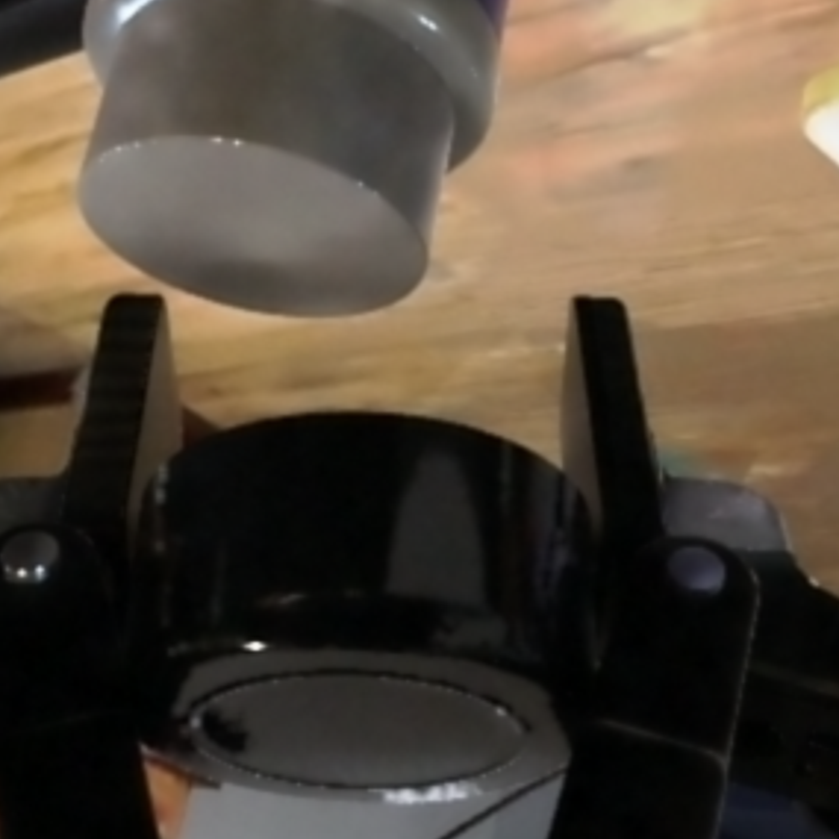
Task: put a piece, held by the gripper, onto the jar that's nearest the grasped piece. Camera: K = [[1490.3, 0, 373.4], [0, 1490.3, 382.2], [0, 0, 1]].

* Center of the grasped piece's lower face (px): (365, 526)
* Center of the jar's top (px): (252, 238)
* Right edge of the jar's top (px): (427, 276)
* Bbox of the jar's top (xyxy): [74, 137, 427, 319]
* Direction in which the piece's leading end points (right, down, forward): [0.03, -0.84, 0.54]
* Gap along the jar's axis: 30 mm
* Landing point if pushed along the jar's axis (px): (414, 264)
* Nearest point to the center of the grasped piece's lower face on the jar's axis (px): (191, 496)
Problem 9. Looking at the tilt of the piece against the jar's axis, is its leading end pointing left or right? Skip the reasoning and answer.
Left
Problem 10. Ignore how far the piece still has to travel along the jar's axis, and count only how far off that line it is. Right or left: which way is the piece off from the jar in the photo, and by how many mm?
Right, 18 mm
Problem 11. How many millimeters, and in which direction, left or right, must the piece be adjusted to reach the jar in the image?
18 mm, left
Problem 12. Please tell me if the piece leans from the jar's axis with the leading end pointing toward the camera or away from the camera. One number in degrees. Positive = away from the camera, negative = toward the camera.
11
